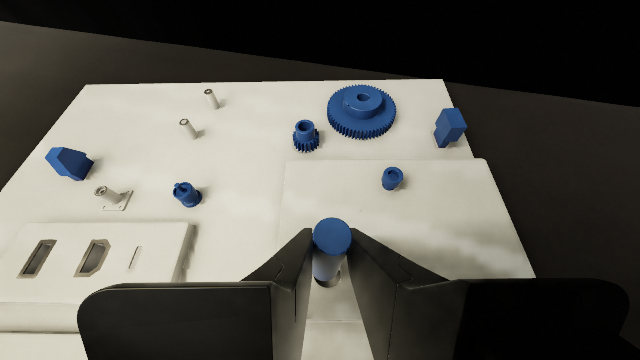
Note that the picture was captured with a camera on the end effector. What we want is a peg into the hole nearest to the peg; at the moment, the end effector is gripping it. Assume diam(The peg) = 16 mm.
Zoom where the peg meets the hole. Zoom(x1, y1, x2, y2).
zoom(260, 210, 360, 310)
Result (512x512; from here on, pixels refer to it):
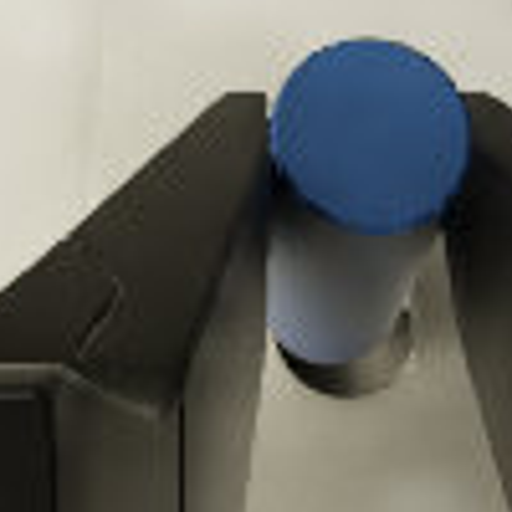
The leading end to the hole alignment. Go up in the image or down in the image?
down
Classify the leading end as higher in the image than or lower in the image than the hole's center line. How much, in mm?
higher, 2.1 mm
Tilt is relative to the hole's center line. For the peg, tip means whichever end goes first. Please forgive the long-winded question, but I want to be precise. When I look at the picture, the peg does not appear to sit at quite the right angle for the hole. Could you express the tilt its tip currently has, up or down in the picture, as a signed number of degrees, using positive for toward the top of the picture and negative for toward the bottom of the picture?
-3°
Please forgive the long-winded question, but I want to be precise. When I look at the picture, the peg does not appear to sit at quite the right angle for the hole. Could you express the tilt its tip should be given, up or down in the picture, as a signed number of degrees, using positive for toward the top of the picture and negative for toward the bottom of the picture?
+3°
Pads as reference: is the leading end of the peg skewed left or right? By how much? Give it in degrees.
left, 1°
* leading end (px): (329, 289)
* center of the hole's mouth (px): (345, 316)
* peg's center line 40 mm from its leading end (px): (362, 168)
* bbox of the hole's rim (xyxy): [271, 241, 418, 397]
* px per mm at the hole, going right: 8.7
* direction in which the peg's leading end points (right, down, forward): [-0.05, 0.56, 0.83]
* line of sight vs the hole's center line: 9°
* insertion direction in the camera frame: [0.03, 0.51, 0.86]
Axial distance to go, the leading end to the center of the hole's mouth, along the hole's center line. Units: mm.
Hard to tell from nearly end-on: probably 1 to 16 mm. A side view would help.
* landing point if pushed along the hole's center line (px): (329, 297)
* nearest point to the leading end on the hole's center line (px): (345, 309)
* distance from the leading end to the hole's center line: 2.7 mm
